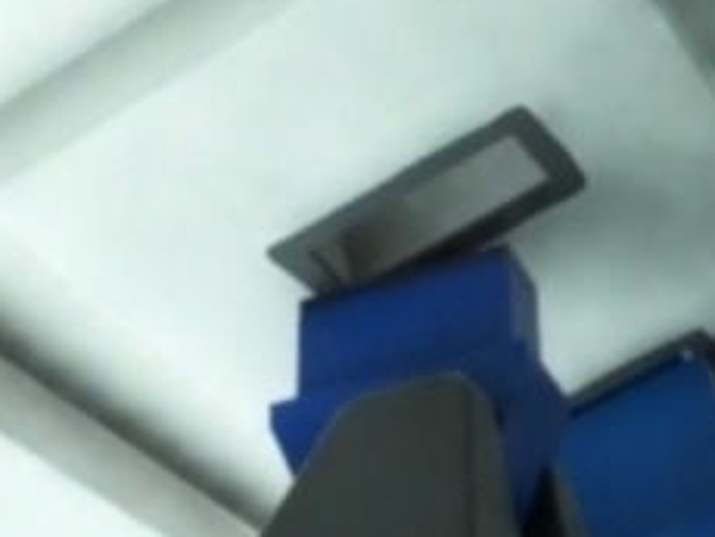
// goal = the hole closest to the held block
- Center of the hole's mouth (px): (430, 217)
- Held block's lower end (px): (417, 293)
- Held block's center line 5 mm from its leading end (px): (418, 345)
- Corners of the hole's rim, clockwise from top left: (304, 251), (512, 132), (555, 183), (354, 296)
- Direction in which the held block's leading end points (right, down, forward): [-0.03, -0.81, 0.58]
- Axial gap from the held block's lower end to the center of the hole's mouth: 3.2 mm
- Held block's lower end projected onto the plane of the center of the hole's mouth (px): (409, 264)
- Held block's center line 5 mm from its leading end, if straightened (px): (430, 340)

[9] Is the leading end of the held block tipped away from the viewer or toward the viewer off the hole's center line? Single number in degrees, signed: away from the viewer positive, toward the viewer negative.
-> -3

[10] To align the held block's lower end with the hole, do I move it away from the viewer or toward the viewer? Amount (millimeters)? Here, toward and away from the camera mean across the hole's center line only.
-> Toward, 4.8 mm

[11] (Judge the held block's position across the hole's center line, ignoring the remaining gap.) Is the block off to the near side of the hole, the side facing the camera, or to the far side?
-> far

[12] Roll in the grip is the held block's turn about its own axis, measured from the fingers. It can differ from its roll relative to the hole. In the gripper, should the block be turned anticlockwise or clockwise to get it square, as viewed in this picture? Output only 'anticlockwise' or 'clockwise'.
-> anticlockwise

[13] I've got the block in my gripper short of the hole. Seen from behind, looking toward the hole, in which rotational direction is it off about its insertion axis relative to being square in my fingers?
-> Clockwise

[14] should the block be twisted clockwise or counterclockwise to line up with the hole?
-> counterclockwise

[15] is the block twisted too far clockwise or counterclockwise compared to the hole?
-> clockwise

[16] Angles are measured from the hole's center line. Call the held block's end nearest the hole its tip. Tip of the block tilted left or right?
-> Right

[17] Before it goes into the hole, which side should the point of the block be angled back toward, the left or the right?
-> It should be angled back toward the left.
